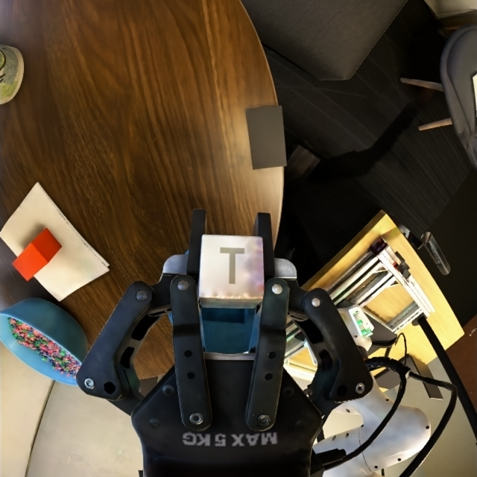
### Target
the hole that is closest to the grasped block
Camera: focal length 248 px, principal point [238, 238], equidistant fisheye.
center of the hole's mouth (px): [224, 298]
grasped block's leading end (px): [228, 281]
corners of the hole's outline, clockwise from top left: [202, 273], [248, 277], [247, 323], [198, 319]
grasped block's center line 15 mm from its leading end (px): [229, 274]
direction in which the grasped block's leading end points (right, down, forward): [-0.08, 0.41, 0.91]
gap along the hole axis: 21.2 mm
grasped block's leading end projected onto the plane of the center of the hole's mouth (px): [225, 294]
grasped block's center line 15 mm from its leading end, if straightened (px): [231, 269]
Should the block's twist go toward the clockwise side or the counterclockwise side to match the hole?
clockwise
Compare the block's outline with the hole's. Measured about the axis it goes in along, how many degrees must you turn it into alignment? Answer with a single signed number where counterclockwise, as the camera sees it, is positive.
-3 degrees
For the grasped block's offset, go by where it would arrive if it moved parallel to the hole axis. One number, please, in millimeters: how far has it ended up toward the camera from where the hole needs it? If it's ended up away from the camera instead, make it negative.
-2.2 mm
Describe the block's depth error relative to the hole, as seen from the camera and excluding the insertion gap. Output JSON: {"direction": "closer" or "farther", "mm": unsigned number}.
{"direction": "farther", "mm": 2.2}
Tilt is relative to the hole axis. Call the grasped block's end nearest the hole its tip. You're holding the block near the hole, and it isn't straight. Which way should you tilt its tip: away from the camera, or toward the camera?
toward
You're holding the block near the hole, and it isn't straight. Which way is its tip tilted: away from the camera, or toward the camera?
away
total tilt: 10°
